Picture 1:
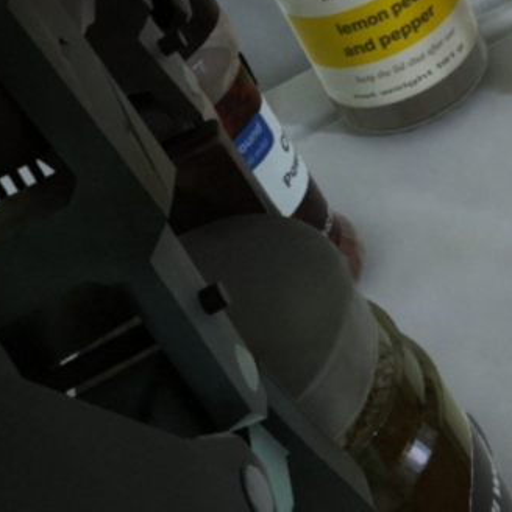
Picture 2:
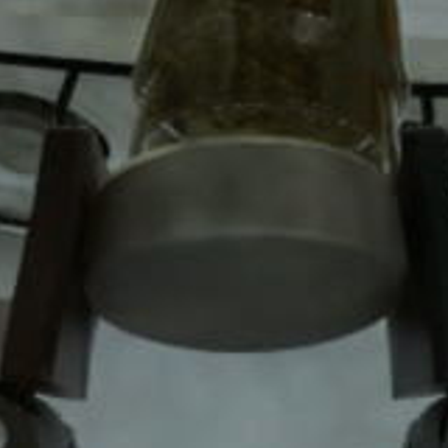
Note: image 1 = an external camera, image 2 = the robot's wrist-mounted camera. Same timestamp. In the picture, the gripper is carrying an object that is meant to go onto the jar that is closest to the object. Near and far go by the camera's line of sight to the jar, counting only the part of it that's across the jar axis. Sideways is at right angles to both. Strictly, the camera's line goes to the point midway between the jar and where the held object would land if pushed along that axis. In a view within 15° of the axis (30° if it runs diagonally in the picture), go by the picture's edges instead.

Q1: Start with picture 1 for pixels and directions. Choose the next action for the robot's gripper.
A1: Tilt the object's rear end 3° to the left and 7° away from the viewer, pivoting on its leading end. Move the object 4 mm to the right and 4 mm toward the viewer. Then guide it straight on.
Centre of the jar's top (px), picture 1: (290, 385)
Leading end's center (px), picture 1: (243, 370)
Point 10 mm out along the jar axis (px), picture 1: (262, 349)
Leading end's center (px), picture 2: (244, 224)
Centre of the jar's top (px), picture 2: (263, 175)
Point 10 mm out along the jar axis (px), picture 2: (257, 239)
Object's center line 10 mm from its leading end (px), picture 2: (244, 285)
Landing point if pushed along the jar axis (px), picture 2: (247, 191)
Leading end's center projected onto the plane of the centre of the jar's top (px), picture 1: (259, 389)
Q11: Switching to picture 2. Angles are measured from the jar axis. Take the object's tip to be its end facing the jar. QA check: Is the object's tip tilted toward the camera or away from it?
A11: The tip is tilted 5° away from the camera.
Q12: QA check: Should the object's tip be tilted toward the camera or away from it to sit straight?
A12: The tip should be tilted 5° toward the camera.
